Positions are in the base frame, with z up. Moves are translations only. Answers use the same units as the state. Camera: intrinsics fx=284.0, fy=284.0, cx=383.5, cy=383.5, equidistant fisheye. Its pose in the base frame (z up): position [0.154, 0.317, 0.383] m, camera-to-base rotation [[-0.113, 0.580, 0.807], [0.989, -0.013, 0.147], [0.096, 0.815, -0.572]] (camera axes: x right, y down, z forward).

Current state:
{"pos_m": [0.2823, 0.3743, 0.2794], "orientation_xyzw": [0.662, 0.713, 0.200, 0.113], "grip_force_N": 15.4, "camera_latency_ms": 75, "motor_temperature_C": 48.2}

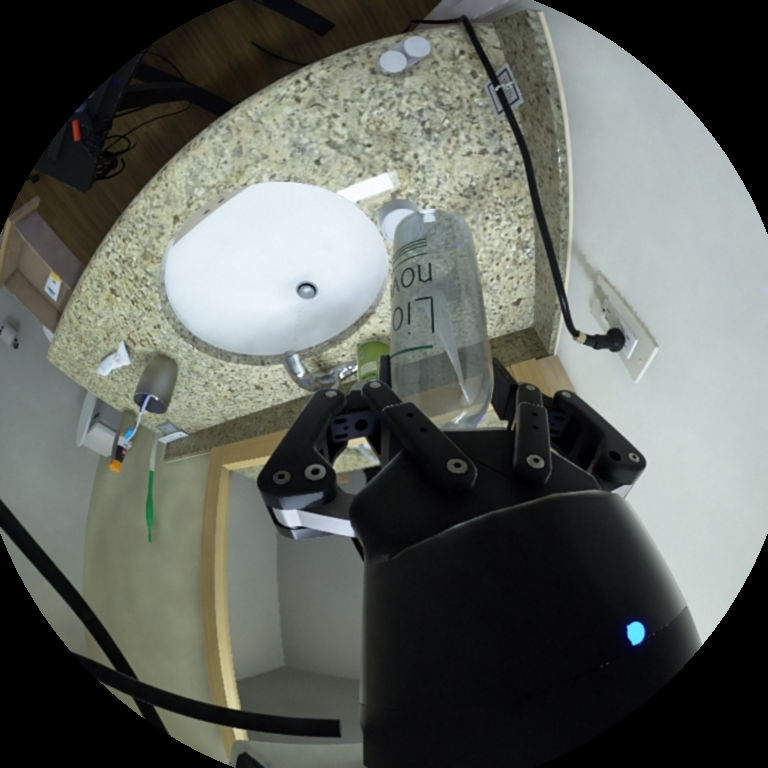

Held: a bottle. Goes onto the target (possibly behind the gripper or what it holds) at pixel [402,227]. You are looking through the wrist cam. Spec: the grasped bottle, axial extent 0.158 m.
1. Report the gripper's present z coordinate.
0.2794 m
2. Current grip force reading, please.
15.4 N
